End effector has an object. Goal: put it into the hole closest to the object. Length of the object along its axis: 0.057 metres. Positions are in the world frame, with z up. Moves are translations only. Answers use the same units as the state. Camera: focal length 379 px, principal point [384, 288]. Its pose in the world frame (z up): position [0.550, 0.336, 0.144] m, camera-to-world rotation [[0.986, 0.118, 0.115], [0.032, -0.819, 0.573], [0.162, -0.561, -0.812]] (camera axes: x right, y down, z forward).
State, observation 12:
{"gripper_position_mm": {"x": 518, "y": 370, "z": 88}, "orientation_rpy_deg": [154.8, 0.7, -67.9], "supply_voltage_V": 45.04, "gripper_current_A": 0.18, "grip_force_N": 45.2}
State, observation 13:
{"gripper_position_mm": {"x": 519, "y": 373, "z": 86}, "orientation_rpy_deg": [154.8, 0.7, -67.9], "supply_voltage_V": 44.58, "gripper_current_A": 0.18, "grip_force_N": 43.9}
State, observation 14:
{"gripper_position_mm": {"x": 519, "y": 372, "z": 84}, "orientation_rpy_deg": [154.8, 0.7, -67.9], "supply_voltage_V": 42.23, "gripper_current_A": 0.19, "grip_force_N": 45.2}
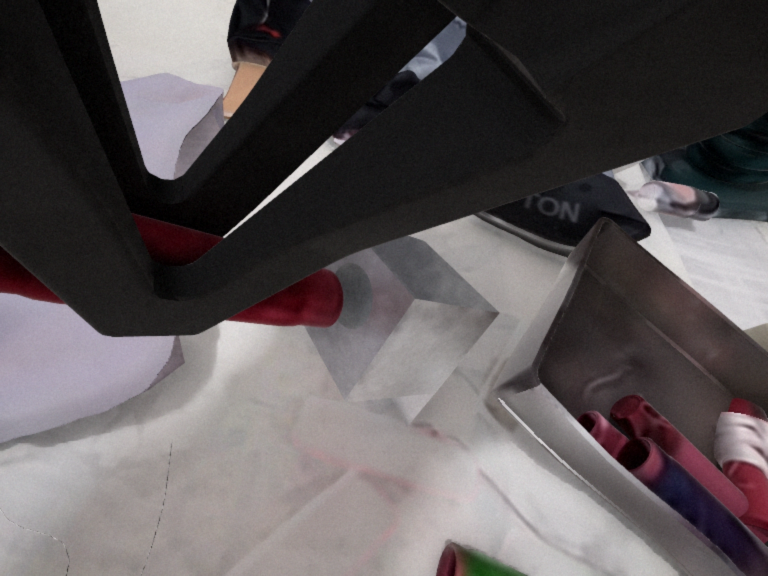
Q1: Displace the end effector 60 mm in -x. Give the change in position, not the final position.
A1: {"x": -60, "y": 0, "z": 0}
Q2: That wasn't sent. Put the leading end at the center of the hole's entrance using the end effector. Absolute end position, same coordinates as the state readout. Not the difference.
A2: {"x": 525, "y": 374, "z": 83}
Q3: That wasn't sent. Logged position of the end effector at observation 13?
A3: {"x": 519, "y": 373, "z": 86}
